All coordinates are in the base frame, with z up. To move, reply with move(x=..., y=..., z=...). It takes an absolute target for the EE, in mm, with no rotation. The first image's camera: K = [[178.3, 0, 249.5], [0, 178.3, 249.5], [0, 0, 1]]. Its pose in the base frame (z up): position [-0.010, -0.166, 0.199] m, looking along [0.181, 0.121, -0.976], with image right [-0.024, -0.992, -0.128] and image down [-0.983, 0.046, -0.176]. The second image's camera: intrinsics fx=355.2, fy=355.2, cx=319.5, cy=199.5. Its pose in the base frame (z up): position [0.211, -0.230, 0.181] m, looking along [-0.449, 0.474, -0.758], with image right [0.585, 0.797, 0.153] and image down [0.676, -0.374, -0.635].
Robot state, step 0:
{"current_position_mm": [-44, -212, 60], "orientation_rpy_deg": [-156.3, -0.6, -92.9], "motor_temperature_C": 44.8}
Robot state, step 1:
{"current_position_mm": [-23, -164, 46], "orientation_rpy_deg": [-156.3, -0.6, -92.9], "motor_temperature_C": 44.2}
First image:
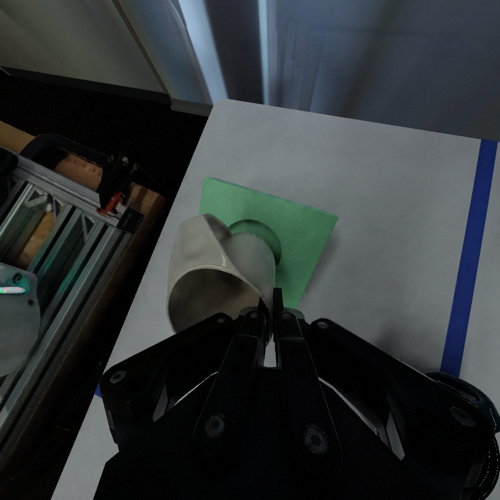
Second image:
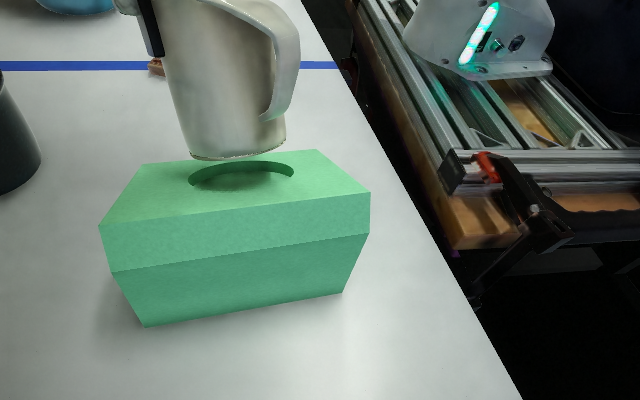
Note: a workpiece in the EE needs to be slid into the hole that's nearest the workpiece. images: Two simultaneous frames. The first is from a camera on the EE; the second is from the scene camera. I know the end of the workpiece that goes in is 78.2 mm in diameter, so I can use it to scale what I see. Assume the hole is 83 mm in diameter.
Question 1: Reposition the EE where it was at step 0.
move(x=-44, y=-212, z=60)

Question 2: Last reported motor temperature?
44.2 C
